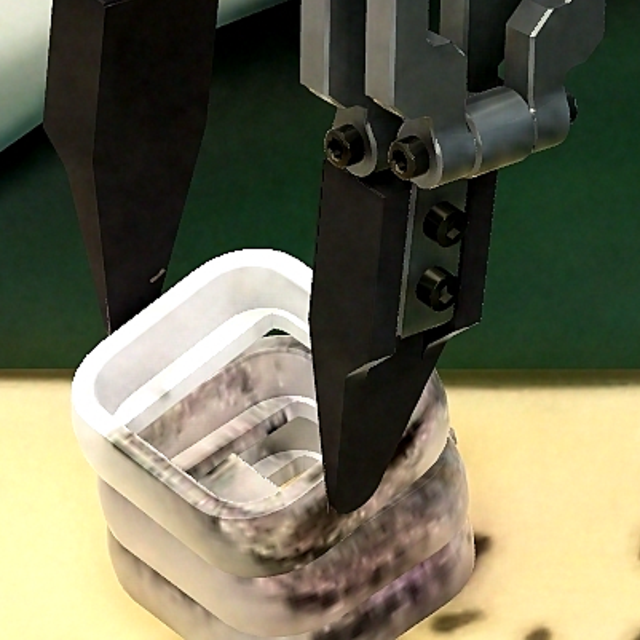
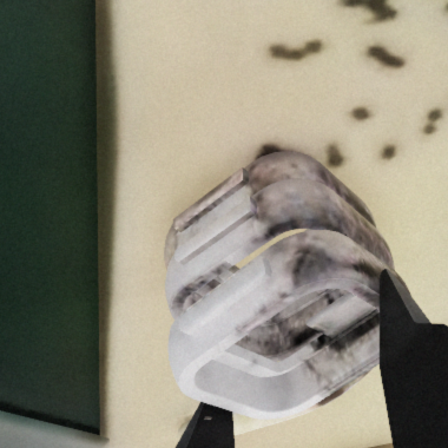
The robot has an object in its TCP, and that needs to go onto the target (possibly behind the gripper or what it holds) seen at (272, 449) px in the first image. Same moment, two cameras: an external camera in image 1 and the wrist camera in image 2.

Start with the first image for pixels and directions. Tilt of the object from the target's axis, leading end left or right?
Right

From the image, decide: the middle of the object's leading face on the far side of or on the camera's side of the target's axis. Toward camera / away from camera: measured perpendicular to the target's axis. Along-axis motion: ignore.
Camera's side

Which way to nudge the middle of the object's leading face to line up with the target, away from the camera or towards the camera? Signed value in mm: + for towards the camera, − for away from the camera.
-0.8

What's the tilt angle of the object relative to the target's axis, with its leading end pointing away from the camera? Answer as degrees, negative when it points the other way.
+7

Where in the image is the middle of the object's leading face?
x=266, y=433

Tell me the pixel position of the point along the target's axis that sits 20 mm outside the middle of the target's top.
x=245, y=344

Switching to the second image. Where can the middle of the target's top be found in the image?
x=282, y=298

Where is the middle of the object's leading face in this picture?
x=288, y=312

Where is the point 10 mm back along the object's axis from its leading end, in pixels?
x=299, y=350

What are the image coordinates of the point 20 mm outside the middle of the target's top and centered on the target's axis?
x=292, y=376

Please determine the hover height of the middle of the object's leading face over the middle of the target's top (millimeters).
3.9

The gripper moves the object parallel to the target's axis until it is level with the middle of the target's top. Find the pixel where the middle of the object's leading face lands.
x=286, y=298

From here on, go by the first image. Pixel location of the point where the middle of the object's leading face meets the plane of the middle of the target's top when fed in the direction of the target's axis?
x=271, y=453

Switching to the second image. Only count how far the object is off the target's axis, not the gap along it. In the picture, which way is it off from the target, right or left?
right
